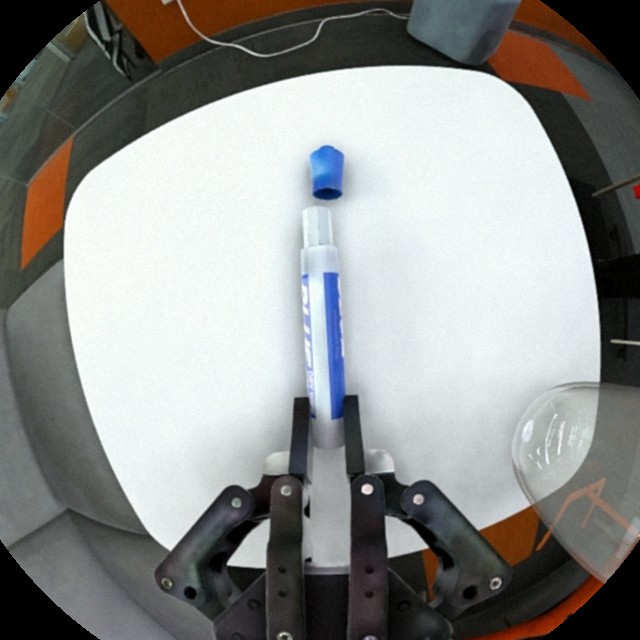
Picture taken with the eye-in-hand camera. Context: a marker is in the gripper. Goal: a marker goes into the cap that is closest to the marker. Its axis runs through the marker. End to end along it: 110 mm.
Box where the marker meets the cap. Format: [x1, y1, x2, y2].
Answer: [230, 110, 420, 300]
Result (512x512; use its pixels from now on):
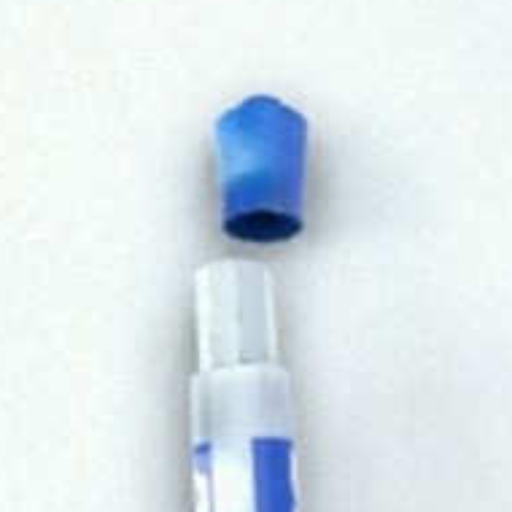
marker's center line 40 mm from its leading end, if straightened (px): x=233, y=500
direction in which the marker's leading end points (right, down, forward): [-0.05, -1.00, -0.03]
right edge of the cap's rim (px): x=300, y=227
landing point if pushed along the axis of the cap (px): x=233, y=205
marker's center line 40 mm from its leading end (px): x=246, y=500

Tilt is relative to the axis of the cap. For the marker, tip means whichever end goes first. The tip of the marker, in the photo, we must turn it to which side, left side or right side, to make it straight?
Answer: right

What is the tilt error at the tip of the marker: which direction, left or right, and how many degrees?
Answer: Left, 3°
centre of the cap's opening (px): x=262, y=226
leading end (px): x=233, y=272
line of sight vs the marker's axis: 68 deg
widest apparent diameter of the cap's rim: 75 px
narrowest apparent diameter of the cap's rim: 31 px

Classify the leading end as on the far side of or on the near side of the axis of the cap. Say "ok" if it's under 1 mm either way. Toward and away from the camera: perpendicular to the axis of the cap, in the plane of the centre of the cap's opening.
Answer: near side

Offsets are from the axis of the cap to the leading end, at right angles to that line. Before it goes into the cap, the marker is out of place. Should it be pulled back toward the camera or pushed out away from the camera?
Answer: Pushed out

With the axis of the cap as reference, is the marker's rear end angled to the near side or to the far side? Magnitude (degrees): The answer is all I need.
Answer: 0 deg
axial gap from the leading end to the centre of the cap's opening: 13.4 mm
